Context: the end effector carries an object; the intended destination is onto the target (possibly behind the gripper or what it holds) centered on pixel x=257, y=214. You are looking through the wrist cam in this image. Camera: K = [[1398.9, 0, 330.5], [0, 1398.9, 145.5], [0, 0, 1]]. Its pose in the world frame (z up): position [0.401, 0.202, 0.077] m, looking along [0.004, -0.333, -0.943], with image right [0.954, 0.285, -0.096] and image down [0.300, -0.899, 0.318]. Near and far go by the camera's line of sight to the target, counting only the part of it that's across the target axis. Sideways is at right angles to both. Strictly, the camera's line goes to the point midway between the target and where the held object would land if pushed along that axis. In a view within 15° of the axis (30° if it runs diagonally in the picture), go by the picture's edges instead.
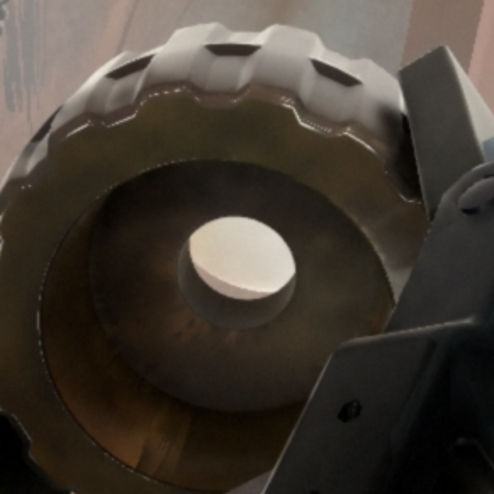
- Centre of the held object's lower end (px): [246, 244]
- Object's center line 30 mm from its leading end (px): [218, 326]
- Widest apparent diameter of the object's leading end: 452 px
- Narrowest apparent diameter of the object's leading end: 426 px
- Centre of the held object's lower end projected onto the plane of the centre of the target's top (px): [251, 229]
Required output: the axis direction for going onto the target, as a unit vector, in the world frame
[0.00, 0.00, -1.00]
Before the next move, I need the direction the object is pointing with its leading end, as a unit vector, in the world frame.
[-0.03, -0.09, -1.00]
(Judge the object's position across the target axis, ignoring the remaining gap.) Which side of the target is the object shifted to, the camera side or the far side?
The far side, 2.5 mm.
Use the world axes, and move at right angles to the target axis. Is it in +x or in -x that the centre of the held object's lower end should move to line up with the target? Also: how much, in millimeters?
+x, 0.2 mm
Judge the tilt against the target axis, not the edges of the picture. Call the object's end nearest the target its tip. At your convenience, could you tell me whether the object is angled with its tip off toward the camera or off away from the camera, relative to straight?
Away
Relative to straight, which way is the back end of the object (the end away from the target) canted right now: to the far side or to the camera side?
Camera side
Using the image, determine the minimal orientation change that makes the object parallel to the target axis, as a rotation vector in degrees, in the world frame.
[5, -2, 0]
